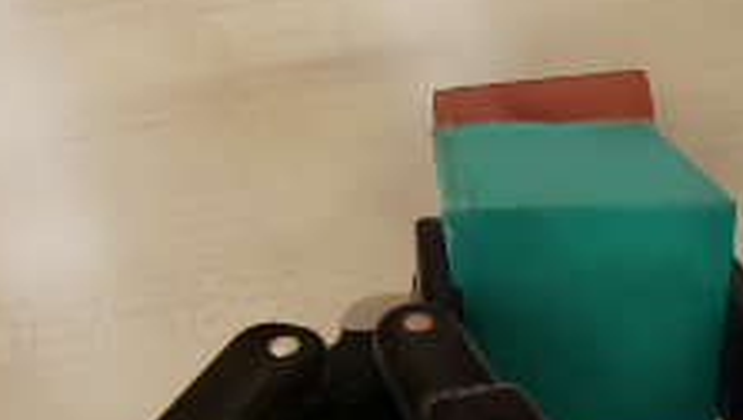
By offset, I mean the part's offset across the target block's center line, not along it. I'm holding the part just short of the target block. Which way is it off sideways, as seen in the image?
Left.
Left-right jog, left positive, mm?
-3.0 mm
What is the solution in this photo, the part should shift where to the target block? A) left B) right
B
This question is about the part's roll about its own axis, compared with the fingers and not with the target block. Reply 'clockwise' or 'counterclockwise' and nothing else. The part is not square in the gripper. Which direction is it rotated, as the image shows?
counterclockwise
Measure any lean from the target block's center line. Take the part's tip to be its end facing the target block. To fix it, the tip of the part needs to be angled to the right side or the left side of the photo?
It needs to be angled to the right side.
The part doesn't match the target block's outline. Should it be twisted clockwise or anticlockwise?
anticlockwise
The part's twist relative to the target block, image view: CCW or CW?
CW
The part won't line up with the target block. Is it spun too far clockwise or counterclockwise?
It's spun 5° too far clockwise.
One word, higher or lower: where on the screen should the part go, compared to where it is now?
higher
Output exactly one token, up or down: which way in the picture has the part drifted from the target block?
down
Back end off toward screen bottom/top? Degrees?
Toward screen bottom, 16°
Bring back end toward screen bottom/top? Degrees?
Toward screen top, 16°
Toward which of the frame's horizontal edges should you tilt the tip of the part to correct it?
Toward the bottom edge
